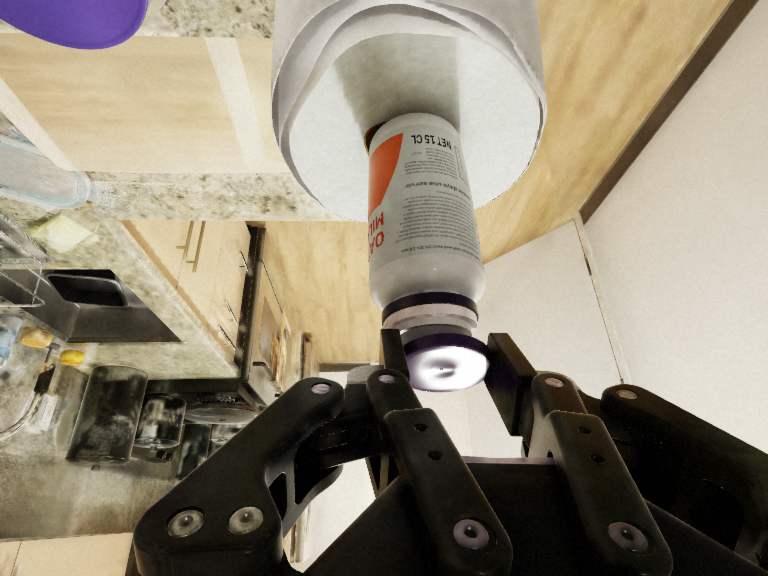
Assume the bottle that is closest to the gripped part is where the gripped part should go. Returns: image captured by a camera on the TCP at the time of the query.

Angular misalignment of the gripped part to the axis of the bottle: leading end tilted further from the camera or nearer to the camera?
Further
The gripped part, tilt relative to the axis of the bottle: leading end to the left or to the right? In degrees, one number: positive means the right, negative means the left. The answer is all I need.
0
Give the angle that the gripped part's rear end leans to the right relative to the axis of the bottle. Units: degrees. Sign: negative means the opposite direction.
0
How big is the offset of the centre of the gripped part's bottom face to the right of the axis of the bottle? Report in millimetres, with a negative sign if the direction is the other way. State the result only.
3.5
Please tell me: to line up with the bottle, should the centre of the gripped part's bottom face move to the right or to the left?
Left
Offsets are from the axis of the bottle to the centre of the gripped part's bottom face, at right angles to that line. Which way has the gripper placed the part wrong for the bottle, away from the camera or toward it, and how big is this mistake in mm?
Away from the camera, 2.2 mm.
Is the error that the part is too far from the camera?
Yes
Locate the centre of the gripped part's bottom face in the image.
(442, 359)
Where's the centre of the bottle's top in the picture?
(431, 339)
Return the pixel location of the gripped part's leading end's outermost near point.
(440, 332)
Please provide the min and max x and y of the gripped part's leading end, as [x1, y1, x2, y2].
[394, 332, 491, 382]
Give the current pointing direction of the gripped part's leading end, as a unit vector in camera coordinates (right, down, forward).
[0.00, -0.77, 0.64]
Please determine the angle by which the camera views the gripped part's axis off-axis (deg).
60 deg
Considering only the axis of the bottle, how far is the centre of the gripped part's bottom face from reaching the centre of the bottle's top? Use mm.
8.0 mm
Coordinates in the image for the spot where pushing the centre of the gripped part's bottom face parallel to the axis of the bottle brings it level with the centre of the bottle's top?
(440, 340)
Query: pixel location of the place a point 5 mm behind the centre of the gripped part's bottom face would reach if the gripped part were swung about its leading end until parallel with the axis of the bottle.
(443, 372)
